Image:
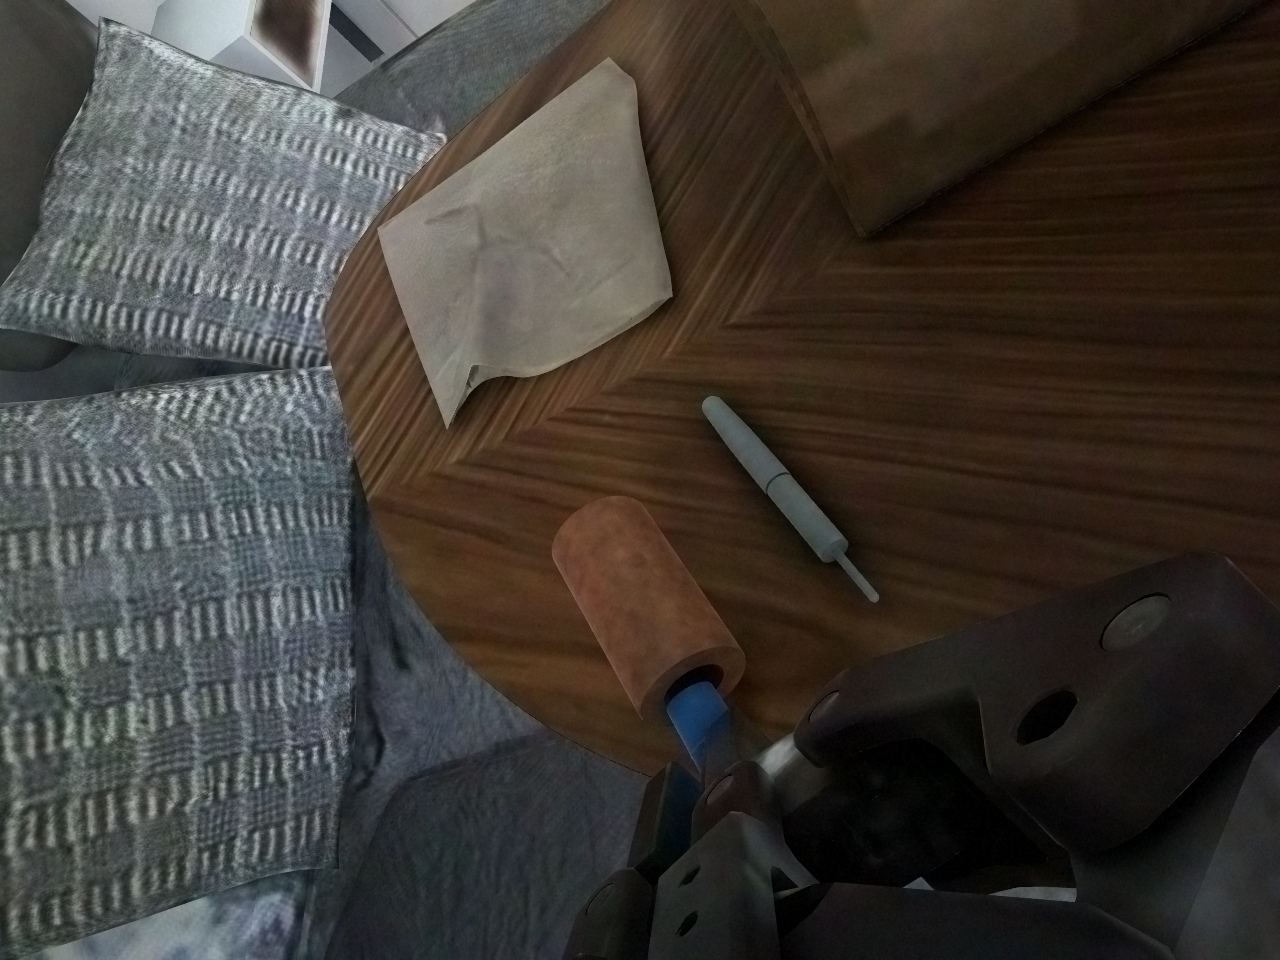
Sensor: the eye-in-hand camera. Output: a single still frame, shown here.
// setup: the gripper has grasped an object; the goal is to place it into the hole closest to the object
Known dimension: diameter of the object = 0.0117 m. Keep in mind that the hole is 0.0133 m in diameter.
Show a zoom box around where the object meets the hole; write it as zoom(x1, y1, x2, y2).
zoom(600, 600, 750, 750)
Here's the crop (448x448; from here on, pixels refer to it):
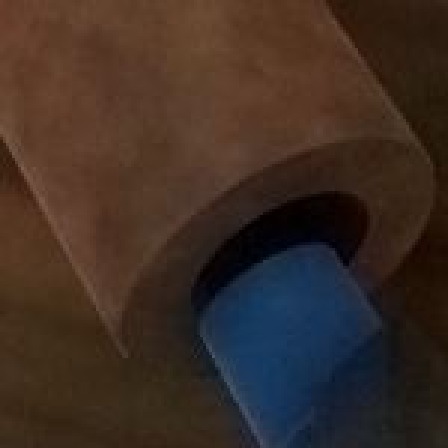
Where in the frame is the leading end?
(266, 289)
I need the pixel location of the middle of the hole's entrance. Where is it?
(280, 261)
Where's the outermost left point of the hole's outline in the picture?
(193, 316)
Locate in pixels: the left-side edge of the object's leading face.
(198, 332)
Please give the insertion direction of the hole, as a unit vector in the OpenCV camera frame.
[-0.44, -0.63, 0.64]
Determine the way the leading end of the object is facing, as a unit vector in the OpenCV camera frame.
[-0.47, -0.69, 0.55]
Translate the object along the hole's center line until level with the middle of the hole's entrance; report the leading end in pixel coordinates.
(257, 276)
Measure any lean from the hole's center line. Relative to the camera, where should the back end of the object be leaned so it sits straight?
Toward the camera
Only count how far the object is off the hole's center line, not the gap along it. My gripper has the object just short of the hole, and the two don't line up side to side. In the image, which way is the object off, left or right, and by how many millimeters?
Left, 2 mm
